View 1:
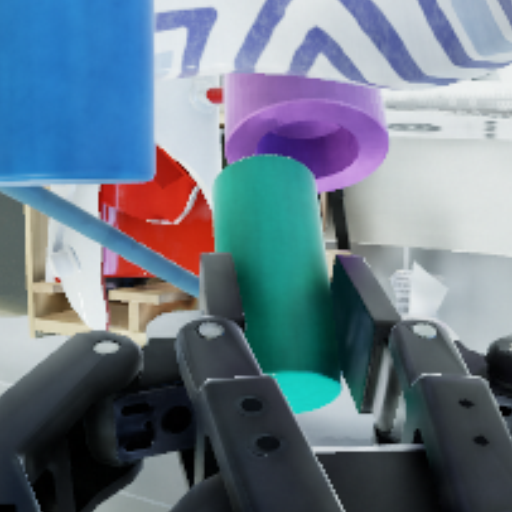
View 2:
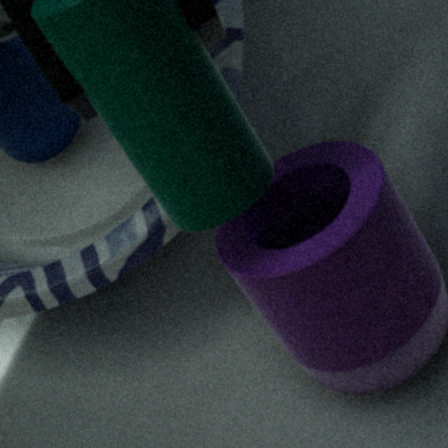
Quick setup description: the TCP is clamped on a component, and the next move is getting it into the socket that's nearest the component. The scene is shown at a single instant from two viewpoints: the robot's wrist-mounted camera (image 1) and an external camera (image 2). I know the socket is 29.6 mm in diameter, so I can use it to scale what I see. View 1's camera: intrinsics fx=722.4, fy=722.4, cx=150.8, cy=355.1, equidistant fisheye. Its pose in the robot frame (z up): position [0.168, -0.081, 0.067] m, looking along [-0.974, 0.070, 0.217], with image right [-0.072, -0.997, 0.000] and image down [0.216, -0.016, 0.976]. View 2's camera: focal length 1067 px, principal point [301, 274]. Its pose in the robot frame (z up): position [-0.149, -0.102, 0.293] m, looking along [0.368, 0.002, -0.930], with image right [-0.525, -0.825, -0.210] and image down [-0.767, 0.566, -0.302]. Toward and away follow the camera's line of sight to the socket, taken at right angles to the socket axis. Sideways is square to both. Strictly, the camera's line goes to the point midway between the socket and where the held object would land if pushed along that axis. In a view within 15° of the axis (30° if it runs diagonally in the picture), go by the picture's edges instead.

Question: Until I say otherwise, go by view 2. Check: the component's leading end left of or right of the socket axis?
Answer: Left

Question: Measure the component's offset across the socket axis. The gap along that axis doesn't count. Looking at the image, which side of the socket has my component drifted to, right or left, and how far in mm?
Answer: Left, 13.2 mm

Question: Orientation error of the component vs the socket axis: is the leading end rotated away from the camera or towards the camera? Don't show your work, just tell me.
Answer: Towards

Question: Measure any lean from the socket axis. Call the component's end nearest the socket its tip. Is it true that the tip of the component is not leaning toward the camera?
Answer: No

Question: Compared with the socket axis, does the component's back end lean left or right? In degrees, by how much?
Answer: Right, 2°

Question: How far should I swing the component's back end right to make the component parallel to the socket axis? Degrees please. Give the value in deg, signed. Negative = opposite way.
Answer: -2
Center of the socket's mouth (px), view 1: [307, 151]
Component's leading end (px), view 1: [263, 186]
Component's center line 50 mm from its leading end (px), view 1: [279, 354]
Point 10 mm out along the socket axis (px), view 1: [310, 181]
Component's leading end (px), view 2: [224, 194]
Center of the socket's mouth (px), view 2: [296, 205]
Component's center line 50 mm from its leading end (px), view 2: [112, 19]
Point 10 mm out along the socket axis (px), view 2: [277, 176]
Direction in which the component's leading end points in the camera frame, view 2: [0.45, 0.72, 0.52]
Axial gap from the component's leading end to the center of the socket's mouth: 13.2 mm
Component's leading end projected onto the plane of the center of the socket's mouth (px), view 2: [250, 231]
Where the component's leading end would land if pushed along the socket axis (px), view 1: [261, 146]
